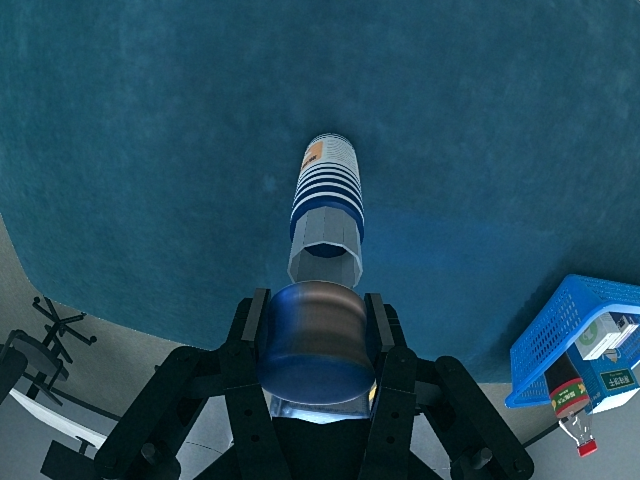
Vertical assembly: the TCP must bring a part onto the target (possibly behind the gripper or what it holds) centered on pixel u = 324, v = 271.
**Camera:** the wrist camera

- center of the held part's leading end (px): [317, 313]
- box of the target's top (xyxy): [287, 240, 362, 297]
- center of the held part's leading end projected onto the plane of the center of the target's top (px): [320, 274]
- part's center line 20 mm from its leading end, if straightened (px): [315, 347]

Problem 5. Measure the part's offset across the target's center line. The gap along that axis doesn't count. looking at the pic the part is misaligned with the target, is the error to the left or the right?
to the left

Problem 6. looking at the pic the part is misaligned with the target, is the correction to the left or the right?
to the right

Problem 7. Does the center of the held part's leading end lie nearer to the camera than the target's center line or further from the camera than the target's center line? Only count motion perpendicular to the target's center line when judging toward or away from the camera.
further

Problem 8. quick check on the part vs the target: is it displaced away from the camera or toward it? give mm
away from the camera, 2.6 mm

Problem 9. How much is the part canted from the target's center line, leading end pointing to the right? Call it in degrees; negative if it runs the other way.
-1

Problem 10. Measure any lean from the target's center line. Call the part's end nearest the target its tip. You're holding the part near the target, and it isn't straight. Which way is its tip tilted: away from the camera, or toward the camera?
toward

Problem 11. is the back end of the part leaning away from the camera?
yes
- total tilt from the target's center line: 4°
